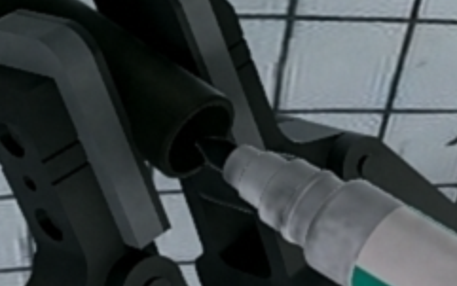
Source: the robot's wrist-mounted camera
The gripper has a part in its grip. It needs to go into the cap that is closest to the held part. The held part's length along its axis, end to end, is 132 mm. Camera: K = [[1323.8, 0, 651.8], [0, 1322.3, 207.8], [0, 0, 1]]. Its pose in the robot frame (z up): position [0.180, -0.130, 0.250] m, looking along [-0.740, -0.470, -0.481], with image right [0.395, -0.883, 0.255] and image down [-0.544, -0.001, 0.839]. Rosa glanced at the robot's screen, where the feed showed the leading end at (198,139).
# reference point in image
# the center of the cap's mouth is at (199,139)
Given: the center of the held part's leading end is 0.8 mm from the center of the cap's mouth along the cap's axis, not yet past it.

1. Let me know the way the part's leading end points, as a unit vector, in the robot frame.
[-0.24, 0.65, -0.72]
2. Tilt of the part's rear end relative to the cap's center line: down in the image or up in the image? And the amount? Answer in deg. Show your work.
Leading end at (198,139)
30 mm back along its center line: (347,229)
If it were straight, that would be at (340,242)
The difference has a component of 14.7 px up in the image
At about 6.49 px/mm, that's 14.7 / 6.49 = 2.3 mm
Its rear end leans asin(2.3 / 30) = 4° that way, so its leading end points down in the image
So: Up, 4 deg
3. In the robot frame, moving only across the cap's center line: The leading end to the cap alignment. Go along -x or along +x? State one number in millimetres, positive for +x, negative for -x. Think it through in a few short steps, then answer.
Move down in the image ≈ -0.2 mm, along [-0.55, 0.58, 0.60]
Move farther from the camera ≈ 1.6 mm, along [-0.82, -0.53, -0.23]
x: -0.2 × -0.55 + 1.6 × -0.82 = -1.2 mm
So: -1.2
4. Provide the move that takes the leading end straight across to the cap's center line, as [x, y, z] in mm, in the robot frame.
[-1.2, -1.0, -0.5]
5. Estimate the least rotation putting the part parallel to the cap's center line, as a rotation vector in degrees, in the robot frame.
[-3, -3, -2]
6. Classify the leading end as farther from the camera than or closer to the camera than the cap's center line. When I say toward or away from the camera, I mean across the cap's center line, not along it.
Closer
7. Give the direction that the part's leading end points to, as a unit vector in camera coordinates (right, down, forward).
[-0.85, -0.48, 0.22]
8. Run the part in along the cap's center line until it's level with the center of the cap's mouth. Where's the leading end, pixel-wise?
(194,137)
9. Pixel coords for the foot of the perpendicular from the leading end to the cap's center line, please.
(203,141)
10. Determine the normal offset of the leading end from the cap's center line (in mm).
1.6 mm
